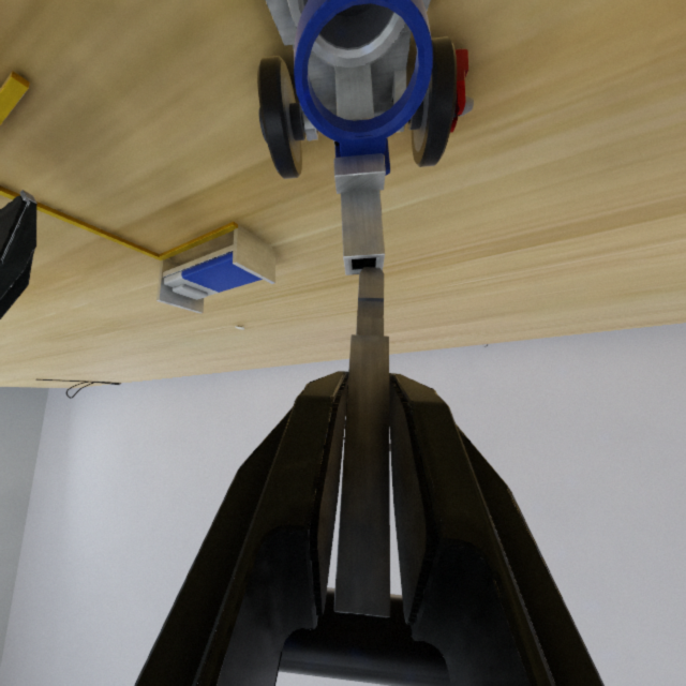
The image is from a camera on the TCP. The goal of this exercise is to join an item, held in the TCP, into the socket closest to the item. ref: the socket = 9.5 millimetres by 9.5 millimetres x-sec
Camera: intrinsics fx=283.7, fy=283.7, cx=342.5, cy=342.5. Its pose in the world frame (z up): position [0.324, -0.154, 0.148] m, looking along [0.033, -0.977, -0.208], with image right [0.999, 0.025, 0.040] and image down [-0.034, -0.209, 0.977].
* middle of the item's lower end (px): (371, 272)
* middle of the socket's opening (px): (364, 265)
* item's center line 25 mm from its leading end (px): (369, 329)
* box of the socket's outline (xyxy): [350, 258, 378, 272]
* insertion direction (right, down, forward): [-0.04, -0.98, 0.21]
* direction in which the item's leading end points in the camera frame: [0.07, -0.89, 0.45]
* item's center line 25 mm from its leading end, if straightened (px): (375, 336)
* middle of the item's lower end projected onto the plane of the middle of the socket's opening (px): (370, 265)
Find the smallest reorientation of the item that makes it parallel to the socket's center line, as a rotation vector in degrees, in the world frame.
[14, 7, 0]
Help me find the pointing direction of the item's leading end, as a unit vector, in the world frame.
[0.11, -0.25, -0.96]
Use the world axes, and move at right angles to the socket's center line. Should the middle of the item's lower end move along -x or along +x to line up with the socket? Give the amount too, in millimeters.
-x, 2.7 mm
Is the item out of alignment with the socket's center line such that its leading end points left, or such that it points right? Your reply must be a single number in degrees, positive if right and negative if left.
4
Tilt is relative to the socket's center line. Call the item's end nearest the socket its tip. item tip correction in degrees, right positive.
-4
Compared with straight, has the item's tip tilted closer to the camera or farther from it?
Farther from the camera.
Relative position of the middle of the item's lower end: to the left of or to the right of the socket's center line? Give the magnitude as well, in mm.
right, 2.7 mm
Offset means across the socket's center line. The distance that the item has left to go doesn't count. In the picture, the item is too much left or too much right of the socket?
Too much right
